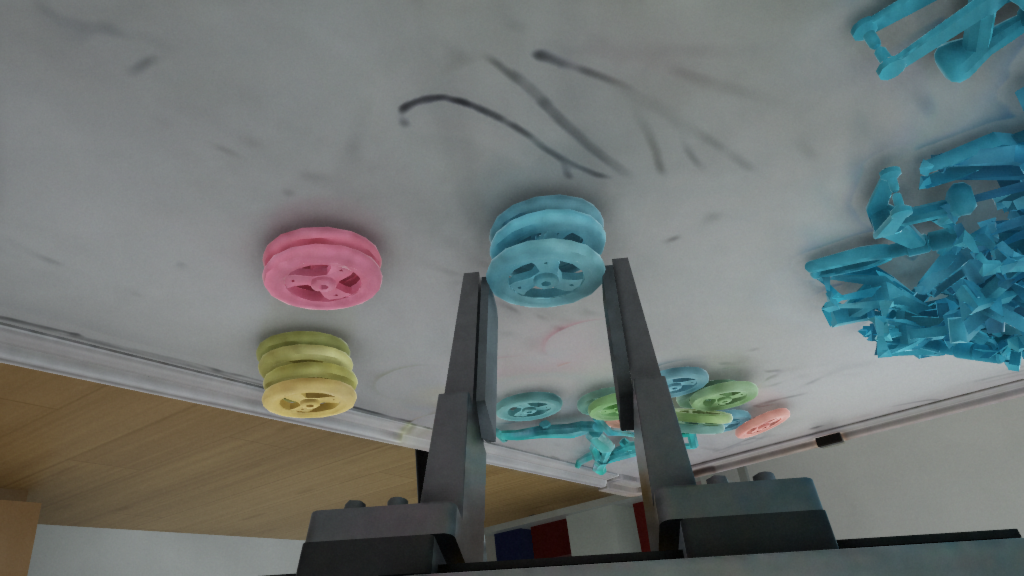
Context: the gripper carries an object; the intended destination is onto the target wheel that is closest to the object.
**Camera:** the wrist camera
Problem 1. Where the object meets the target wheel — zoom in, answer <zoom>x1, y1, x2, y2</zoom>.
<zoom>410, 130, 650, 370</zoom>
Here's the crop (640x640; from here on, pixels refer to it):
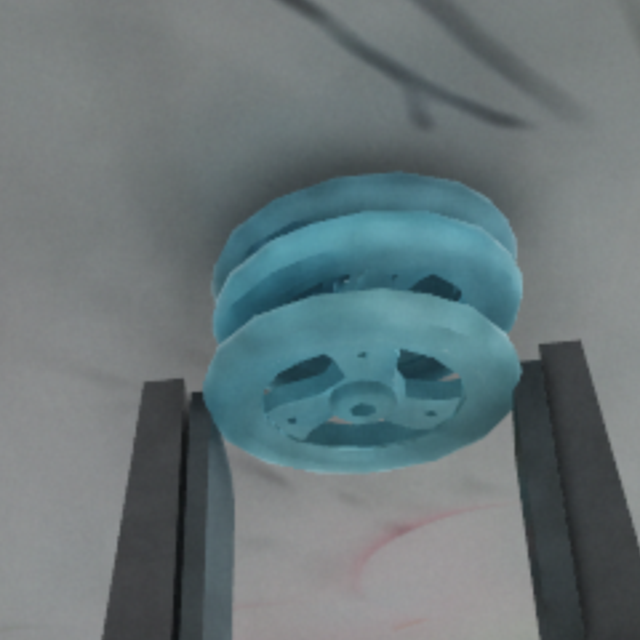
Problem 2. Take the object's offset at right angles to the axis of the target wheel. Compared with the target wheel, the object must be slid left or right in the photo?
Right
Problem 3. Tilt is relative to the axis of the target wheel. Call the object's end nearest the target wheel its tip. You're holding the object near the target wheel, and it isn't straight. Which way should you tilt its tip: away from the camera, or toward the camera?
toward
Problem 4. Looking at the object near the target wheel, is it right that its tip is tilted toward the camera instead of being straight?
No
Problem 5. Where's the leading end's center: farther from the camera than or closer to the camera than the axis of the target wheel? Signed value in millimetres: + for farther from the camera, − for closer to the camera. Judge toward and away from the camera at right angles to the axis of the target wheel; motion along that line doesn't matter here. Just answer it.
+0.5
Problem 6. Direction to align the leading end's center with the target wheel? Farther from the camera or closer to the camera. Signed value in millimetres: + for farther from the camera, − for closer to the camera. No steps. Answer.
-0.5
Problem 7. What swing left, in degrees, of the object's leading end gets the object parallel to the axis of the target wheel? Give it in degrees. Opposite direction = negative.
+4
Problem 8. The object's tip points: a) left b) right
b
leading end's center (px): (360, 365)
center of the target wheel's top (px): (370, 332)
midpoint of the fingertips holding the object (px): (367, 423)
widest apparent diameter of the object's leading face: 309 px
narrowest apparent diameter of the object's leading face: 157 px
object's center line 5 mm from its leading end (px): (363, 410)
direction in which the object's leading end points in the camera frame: [-0.04, -0.87, 0.49]
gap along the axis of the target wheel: 3.1 mm
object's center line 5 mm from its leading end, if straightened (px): (367, 410)
